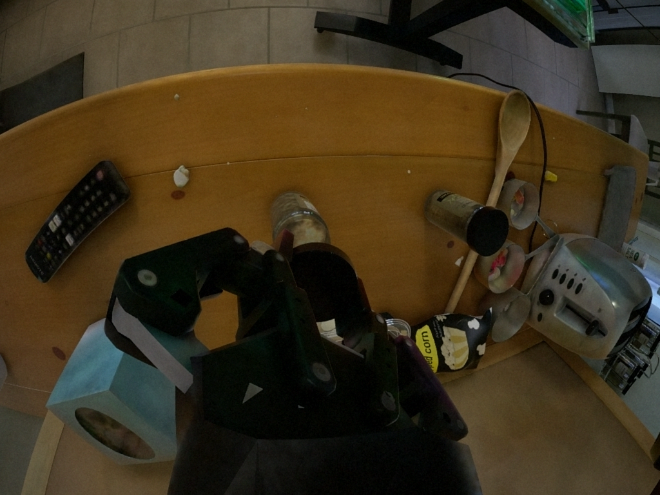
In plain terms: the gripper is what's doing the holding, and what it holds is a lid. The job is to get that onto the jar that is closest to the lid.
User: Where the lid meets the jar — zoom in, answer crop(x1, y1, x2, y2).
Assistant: crop(240, 180, 380, 320)
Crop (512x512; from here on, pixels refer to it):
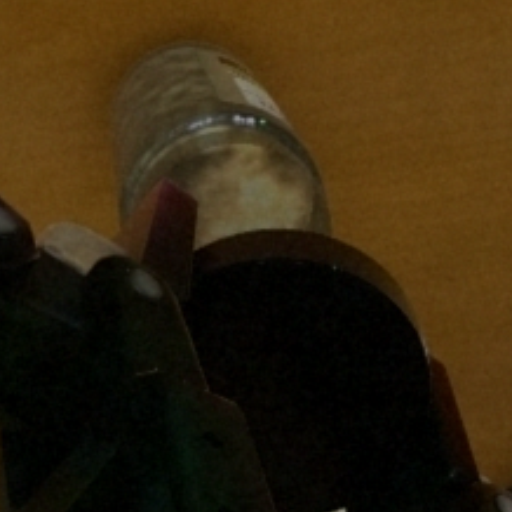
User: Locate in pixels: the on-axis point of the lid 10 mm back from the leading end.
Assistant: (278, 400)
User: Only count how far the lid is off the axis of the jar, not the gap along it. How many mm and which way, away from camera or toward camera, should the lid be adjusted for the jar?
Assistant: 5 mm toward the camera.
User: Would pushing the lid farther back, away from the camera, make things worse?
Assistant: Yes
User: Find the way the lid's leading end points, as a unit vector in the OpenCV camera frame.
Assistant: [-0.06, -0.40, 0.92]
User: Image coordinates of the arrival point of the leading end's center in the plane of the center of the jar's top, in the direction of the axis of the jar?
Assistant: (239, 264)
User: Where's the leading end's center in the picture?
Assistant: (276, 364)
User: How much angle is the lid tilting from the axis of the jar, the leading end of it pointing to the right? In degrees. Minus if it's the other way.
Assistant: 9
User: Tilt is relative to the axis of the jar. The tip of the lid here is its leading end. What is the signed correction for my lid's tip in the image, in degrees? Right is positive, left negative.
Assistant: -9°
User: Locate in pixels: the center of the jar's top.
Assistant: (233, 241)
